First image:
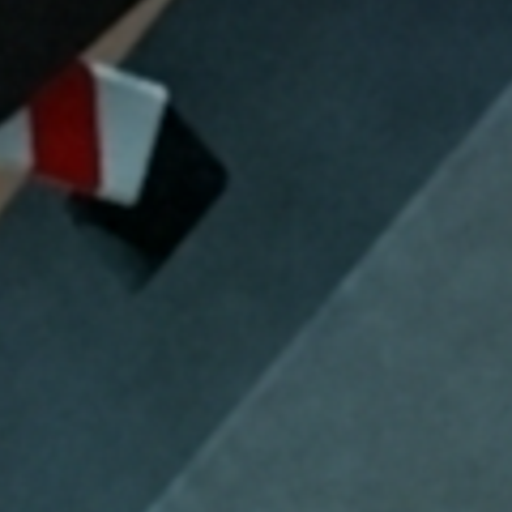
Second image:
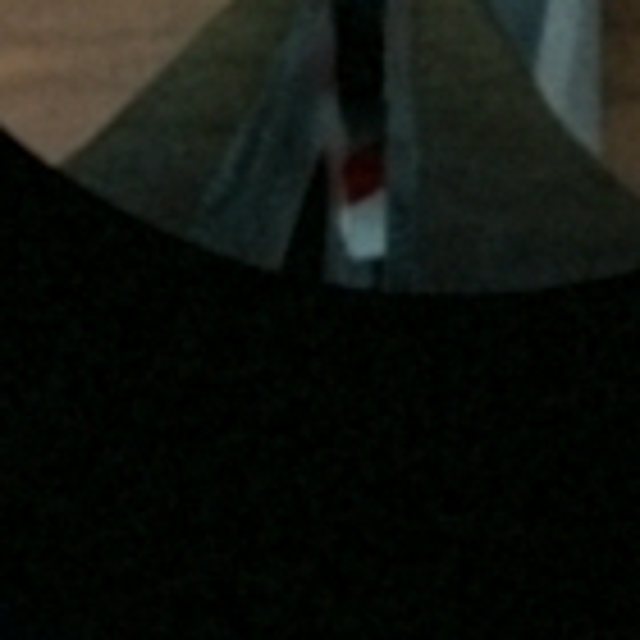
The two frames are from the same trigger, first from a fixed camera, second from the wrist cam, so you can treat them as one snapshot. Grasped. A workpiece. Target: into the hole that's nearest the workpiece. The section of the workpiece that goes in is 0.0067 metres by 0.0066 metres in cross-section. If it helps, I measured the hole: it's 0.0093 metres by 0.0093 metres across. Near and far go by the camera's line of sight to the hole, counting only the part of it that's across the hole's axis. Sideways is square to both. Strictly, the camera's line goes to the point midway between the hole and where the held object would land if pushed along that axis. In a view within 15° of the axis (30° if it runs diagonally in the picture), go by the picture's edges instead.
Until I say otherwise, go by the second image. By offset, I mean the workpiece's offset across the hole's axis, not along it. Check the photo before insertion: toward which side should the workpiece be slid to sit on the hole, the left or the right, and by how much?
The right, 2.0 mm
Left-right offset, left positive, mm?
2.0 mm
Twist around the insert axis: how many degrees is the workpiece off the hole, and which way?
25°, counterclockwise
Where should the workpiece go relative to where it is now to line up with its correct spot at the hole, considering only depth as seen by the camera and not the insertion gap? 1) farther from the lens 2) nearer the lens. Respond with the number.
1
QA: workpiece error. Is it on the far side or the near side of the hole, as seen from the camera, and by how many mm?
Near side, 2.1 mm
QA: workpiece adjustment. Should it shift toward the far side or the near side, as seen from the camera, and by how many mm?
Far side, 2.1 mm
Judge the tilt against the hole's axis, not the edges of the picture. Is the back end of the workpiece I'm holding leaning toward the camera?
No.
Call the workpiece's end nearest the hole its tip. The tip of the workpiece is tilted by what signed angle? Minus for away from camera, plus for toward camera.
+7°
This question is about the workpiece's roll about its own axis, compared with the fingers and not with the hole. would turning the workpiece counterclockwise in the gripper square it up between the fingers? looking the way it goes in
no
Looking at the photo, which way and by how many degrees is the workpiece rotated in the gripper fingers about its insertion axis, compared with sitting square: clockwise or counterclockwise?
counterclockwise, 14°
